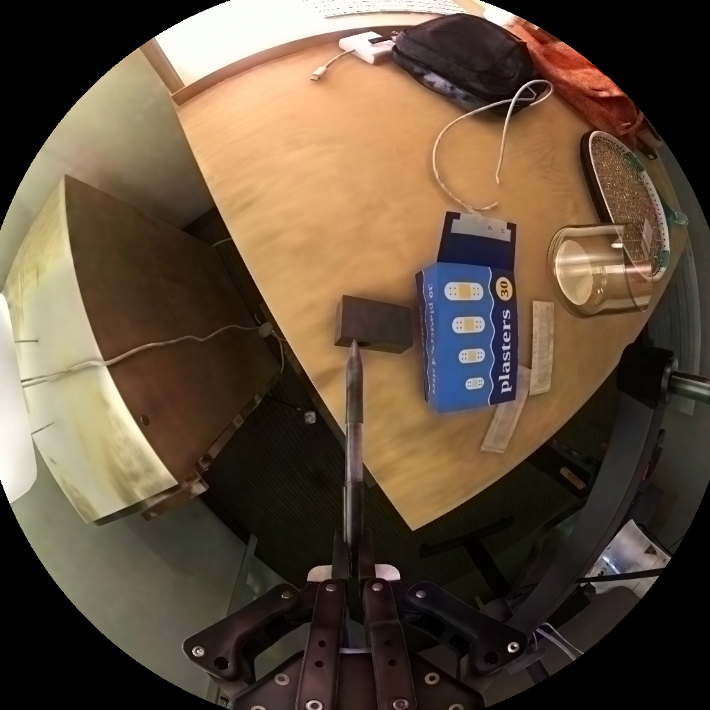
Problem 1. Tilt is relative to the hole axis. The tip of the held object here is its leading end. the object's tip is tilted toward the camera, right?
no

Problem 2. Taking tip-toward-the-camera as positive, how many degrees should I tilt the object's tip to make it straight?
4 degrees

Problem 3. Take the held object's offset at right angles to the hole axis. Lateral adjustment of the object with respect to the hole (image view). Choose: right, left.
Right

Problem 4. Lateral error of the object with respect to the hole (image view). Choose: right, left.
Left

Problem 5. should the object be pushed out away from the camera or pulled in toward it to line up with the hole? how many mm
pushed out away from the camera, 9.4 mm

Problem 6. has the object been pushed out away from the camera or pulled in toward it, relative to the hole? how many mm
pulled in toward the camera, 9.4 mm

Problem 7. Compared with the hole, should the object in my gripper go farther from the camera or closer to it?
It should go farther from the camera.
